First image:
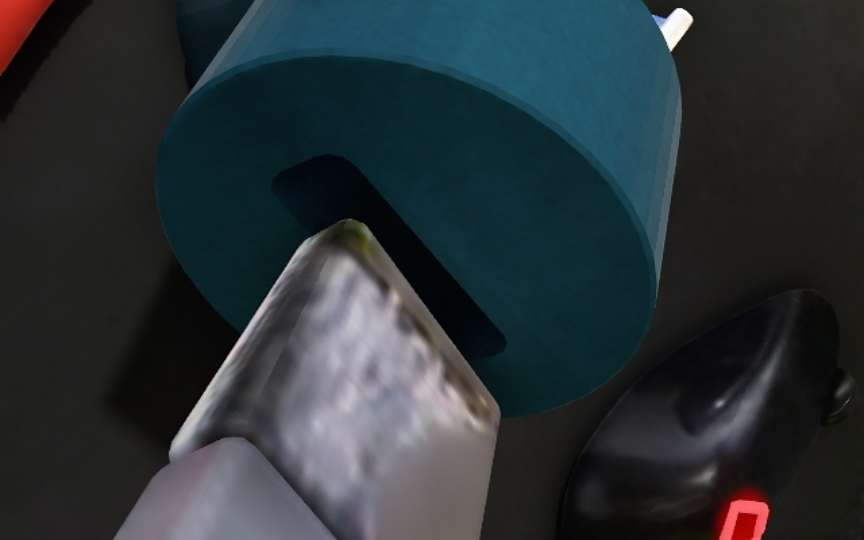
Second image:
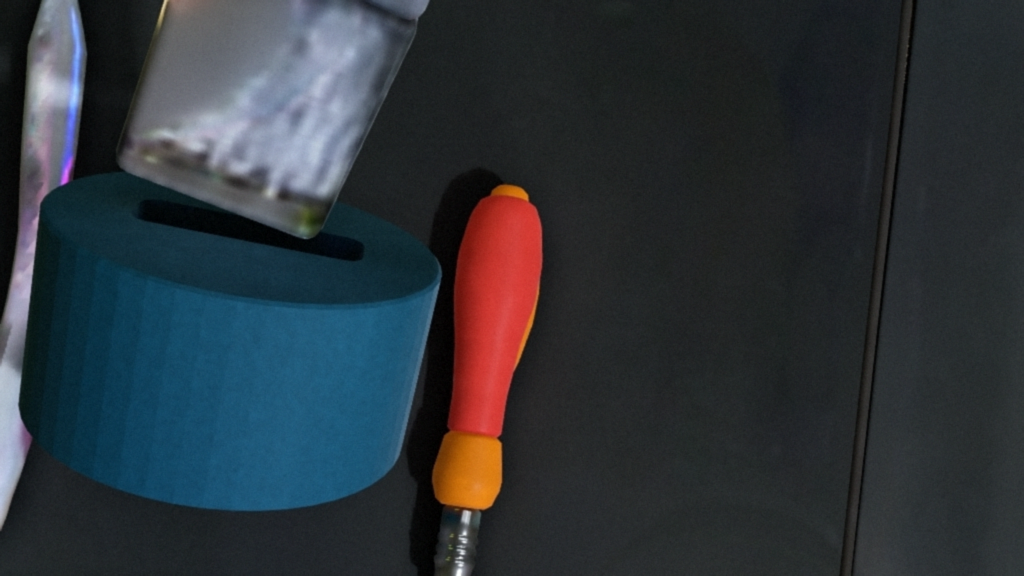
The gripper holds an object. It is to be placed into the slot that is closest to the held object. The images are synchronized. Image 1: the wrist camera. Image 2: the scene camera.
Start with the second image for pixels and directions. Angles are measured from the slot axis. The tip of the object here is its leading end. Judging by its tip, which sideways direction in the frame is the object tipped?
Left
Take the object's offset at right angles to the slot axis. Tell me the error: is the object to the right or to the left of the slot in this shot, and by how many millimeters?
To the left, 7 millimeters
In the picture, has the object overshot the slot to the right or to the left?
It has overshot to the left.
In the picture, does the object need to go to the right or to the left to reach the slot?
It needs to go to the right.
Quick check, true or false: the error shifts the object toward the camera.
False
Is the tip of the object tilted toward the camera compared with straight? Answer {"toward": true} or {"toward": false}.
{"toward": false}
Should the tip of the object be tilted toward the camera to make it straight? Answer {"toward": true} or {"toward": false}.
{"toward": true}
